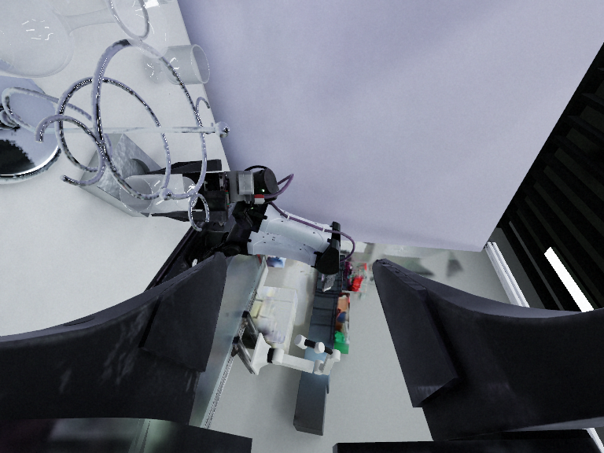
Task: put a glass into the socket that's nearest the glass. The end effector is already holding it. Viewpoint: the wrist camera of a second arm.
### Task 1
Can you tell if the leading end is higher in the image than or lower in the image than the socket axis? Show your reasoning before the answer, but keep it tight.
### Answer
Leading end at (137, 194), socket at (137, 178)
Gap along the axis ≈ 5.0 mm
Pushed straight in, it lands at (135, 194)
Its miss has a component of 15.9 px down in the image
Scale that way ≈ 0.54 px/mm
Offset = 15.9 / 0.54 = 29.4 mm
Answer: Lower
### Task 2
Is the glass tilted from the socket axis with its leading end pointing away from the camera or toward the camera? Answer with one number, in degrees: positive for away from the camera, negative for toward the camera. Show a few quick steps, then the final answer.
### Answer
If it were straight, the glass would be seen about 46° from end-on
It's seen about 39° from end-on
Its rear end leans 46 - 39 = 7° toward the camera, so its leading end points away from the camera
Answer: 7
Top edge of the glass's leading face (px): (135, 175)
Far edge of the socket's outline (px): (151, 179)
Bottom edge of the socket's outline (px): (138, 198)
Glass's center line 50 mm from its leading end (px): (158, 193)
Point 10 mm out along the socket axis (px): (141, 178)
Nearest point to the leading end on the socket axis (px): (139, 178)
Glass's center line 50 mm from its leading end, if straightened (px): (161, 195)
